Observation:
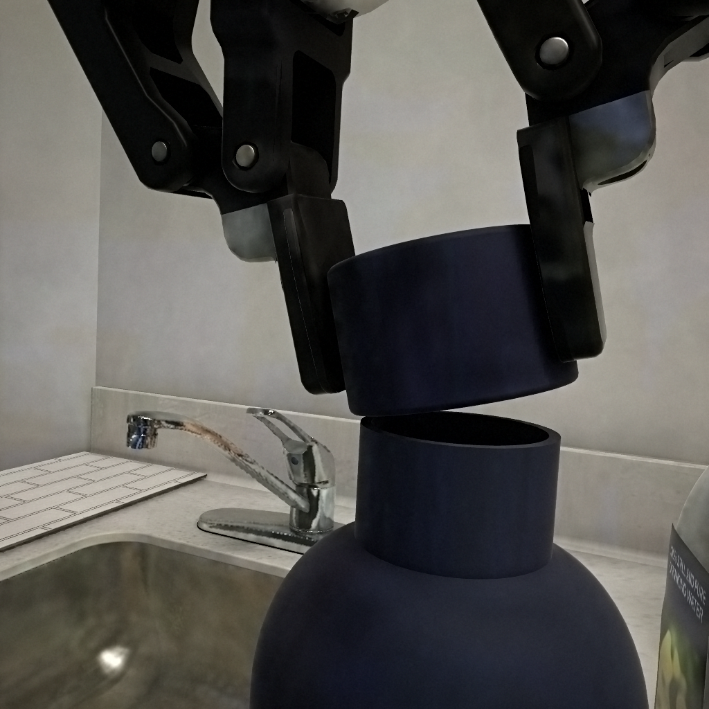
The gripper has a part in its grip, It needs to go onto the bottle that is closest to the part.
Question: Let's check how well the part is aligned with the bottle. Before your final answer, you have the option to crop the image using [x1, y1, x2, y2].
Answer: [250, 160, 600, 510]
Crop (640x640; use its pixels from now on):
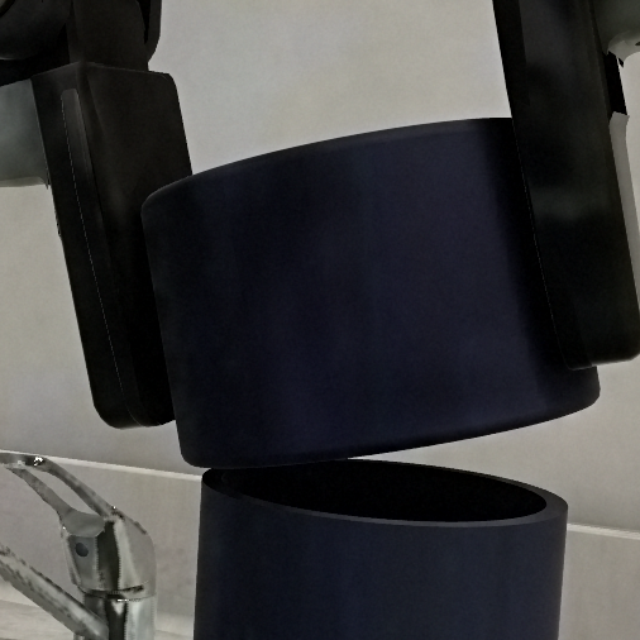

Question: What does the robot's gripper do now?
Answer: Tilt the part's top 13 deg to the right, pivoting on its leading end. Move the part 2 mm toward the viewer. Then guide it straight on.

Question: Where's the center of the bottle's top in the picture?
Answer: [380, 487]

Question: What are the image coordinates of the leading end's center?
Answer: [386, 431]

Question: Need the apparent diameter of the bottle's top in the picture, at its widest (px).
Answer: 368

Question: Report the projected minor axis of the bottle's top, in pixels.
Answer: 63

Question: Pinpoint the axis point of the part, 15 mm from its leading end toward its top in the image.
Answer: [362, 287]

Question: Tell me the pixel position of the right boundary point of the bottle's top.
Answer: [568, 502]

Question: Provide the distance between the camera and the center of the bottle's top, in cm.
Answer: 12.1 cm

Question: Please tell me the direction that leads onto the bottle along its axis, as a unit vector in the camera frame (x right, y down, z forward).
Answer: [-0.05, 1.00, 0.07]

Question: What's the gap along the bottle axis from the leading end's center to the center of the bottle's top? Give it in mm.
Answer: 5 mm

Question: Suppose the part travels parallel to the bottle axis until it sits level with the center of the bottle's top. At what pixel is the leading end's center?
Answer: [383, 484]

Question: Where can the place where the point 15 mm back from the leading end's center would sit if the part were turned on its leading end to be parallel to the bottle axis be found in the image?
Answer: [396, 285]
